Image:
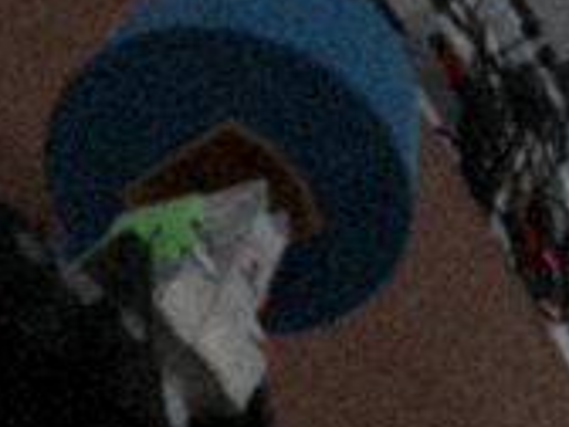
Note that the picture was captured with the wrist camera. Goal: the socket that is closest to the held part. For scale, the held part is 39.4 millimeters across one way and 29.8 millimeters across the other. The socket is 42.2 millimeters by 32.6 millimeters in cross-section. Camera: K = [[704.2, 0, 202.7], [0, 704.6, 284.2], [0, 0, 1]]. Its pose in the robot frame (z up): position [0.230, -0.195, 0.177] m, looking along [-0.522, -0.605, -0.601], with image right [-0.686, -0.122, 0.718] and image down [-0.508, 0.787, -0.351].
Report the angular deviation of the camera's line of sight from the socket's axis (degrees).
39.9
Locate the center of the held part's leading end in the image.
[218, 211]
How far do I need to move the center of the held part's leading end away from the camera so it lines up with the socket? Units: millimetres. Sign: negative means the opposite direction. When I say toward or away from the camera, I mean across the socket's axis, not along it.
+6.5
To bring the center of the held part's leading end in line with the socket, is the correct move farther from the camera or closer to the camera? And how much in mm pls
6.5 mm farther
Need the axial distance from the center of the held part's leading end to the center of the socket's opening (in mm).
8.6
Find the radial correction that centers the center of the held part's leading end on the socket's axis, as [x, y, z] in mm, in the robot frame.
[-3.1, 0.6, -5.7]
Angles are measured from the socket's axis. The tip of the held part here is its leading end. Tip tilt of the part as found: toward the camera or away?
As found, the tip is tilted 6.0° toward the camera.
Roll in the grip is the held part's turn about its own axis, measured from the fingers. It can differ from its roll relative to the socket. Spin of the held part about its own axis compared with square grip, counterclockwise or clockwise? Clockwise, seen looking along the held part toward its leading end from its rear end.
clockwise
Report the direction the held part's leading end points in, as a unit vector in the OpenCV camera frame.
[0.36, -0.70, 0.61]
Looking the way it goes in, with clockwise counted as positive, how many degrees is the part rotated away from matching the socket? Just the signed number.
+8.8
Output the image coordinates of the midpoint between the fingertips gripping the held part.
[157, 323]
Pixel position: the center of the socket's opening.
[218, 209]
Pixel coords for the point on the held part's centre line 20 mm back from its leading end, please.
[186, 270]
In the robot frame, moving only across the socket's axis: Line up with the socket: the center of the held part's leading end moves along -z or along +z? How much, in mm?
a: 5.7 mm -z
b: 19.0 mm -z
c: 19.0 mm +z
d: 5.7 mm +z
a
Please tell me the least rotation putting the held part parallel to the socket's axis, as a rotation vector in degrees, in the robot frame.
[8, -2, 1]
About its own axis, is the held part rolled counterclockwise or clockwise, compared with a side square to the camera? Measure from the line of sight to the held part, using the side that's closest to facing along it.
clockwise
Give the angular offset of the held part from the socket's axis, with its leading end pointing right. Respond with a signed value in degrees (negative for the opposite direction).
+5.3
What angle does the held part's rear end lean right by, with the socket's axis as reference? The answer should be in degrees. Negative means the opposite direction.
-5.3
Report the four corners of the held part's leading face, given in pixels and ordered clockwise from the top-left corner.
[153, 209], [266, 177], [289, 213], [176, 240]
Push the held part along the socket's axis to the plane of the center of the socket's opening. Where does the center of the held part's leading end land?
[226, 190]
